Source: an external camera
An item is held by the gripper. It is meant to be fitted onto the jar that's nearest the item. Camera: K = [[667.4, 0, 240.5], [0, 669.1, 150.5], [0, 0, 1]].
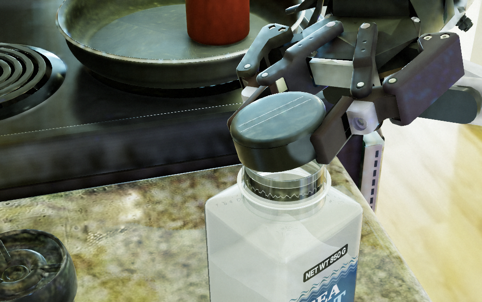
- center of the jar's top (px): (284, 156)
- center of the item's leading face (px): (284, 144)
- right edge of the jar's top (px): (326, 157)
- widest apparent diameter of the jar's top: 84 px
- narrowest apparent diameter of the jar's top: 47 px
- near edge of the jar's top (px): (283, 182)
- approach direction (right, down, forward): [0.02, 0.83, 0.56]
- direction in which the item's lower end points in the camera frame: [0.26, 0.81, 0.52]
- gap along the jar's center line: 8.5 mm
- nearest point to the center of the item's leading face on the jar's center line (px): (284, 144)
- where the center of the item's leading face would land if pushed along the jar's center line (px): (284, 156)
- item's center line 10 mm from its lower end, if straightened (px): (284, 129)
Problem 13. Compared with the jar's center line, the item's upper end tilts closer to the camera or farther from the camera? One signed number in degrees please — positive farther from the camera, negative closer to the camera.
0.4
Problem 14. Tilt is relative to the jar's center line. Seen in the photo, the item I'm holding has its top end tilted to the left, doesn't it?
Yes
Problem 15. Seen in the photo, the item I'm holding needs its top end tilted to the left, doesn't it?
No
